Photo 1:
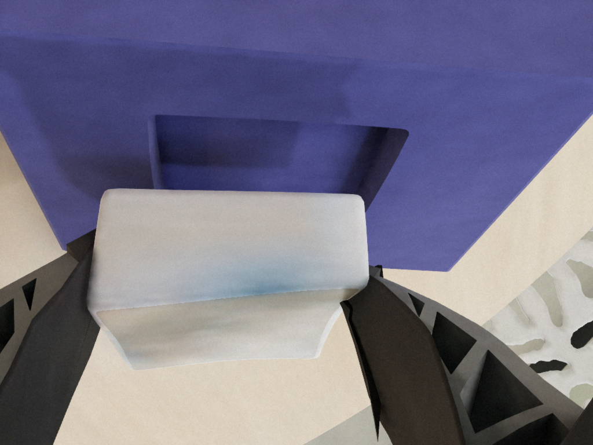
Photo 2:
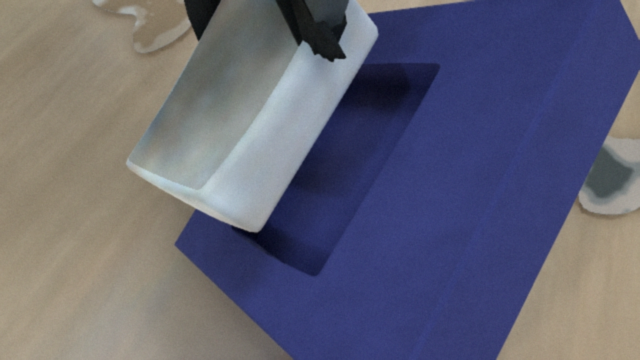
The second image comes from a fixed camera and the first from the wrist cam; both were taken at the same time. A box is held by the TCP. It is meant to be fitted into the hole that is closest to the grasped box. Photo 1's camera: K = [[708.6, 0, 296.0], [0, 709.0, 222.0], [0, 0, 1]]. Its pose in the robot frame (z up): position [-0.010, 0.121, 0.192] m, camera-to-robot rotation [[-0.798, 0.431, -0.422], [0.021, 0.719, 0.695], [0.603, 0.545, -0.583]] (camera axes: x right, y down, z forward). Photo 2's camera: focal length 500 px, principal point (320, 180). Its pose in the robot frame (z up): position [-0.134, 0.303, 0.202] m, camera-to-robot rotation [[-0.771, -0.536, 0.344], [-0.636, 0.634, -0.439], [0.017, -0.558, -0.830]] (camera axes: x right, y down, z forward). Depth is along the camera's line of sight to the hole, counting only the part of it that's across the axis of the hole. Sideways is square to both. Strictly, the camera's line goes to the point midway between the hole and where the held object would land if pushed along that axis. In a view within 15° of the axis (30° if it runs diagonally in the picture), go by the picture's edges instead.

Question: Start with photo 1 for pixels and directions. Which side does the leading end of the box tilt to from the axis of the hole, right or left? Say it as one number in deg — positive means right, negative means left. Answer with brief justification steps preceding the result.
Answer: Leading end at (232, 248)
20 mm back along its center line: (229, 332)
If it were straight, that would be at (227, 332)
The difference has a component of 1.8 px right
At about 4.57 px/mm, that's 1.8 / 4.57 = 0.4 mm
Its back end leans asin(0.4 / 20) = 1° that way, so its leading end points left
Answer: -1
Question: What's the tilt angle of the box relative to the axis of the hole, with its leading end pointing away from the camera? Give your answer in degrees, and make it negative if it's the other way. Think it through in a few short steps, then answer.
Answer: Leading end at (232, 248)
20 mm back along its center line: (229, 332)
If it were straight, that would be at (227, 332)
The difference has a component of 0.3 px towards the camera
At about 1.18 px/mm, that's 0.3 / 1.18 = 0.3 mm
Its back end leans asin(0.3 / 20) = 1° that way, so its leading end points away from the camera
Answer: +1
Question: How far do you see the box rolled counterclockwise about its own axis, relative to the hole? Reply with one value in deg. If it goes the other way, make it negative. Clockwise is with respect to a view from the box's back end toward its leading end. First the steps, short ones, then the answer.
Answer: Across its leading end, its midline runs from (120, 244) to (341, 251)
Matched to the hole, that would run from (120, 243) to (341, 252)
So it's rolled about 1° counterclockwise
Answer: +1
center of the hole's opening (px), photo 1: (266, 191)
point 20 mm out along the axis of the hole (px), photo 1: (263, 270)
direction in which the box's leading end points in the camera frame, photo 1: [0.00, -0.91, 0.41]
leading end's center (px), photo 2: (273, 124)
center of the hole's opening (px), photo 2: (322, 155)
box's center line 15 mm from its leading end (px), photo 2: (233, 94)
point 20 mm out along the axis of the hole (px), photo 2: (272, 118)
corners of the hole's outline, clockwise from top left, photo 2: (326, 62), (443, 63), (316, 289), (227, 228)
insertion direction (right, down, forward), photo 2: [0.67, 0.47, 0.57]
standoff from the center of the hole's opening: 15.1 mm
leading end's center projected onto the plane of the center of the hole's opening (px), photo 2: (309, 151)
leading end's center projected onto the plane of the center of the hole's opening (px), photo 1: (235, 189)
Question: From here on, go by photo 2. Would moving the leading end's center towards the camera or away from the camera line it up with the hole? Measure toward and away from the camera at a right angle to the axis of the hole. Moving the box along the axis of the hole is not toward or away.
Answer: towards
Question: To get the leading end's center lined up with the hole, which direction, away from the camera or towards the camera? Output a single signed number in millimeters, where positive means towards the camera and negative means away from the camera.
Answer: +7.4
